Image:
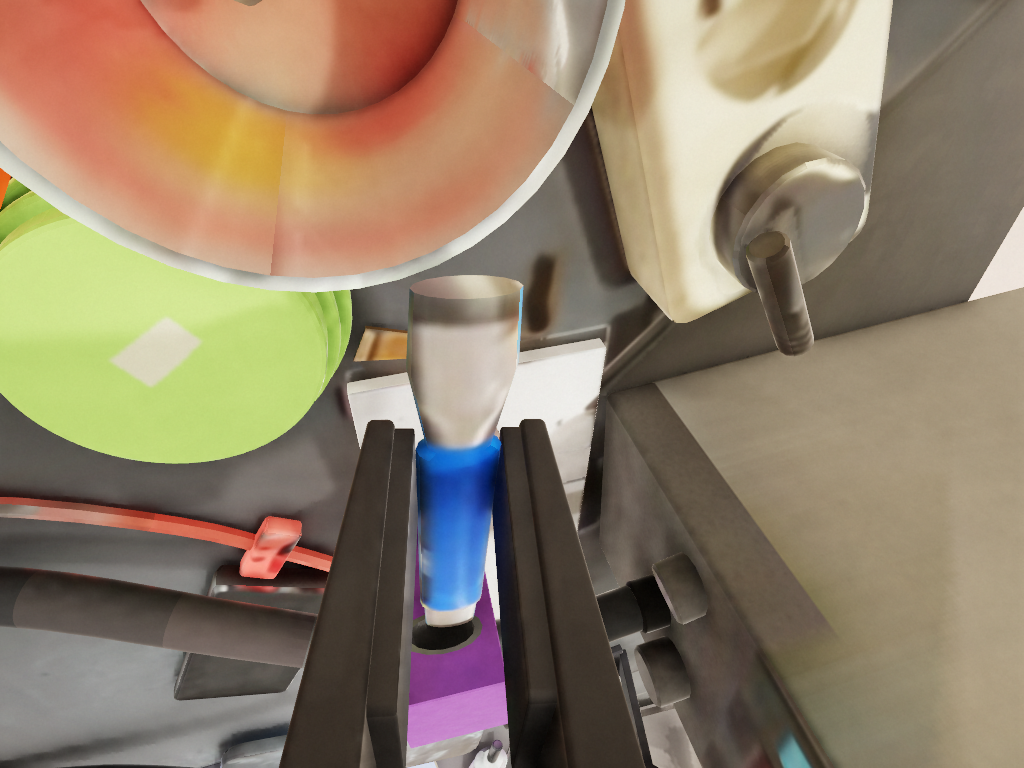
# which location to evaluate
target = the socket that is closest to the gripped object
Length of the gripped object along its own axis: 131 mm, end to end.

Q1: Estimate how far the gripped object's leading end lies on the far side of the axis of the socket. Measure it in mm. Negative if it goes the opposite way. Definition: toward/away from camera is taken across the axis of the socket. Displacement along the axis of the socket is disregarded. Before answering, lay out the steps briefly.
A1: Leading end at (449, 619), socket at (441, 631)
Gap along the axis ≈ 2.3 mm
Pushed straight in, it lands at (450, 622)
Its miss has a component of 5.5 px further from the camera
Scale that way ≈ 3.29 px/mm
Offset = 5.5 / 3.29 = 1.7 mm
So: 1.7

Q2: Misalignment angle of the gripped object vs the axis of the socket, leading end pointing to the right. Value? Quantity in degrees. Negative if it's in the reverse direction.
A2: -4

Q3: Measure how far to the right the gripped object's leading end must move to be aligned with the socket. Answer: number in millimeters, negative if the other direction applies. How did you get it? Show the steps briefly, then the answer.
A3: Leading end at (449, 619), socket at (441, 631)
Gap along the axis ≈ 2.3 mm
Pushed straight in, it lands at (450, 622)
Its miss has a component of 10.9 px to the right
Scale that way ≈ 3.52 px/mm
Offset = 10.9 / 3.52 = 3.1 mm
So: -3.1

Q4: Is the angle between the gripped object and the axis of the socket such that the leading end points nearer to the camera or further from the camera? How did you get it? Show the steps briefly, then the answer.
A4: Leading end at (449, 619)
50 mm back along its center line: (453, 558)
If it were straight, that would be at (426, 516)
The difference has a component of 43.6 px nearer to the camera
At about 3.74 px/mm, that's 43.6 / 3.74 = 11.7 mm
Its tail end leans asin(11.7 / 50) = 14° that way, so its leading end points further from the camera
So: Further
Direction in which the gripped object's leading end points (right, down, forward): [-0.10, 0.60, 0.79]
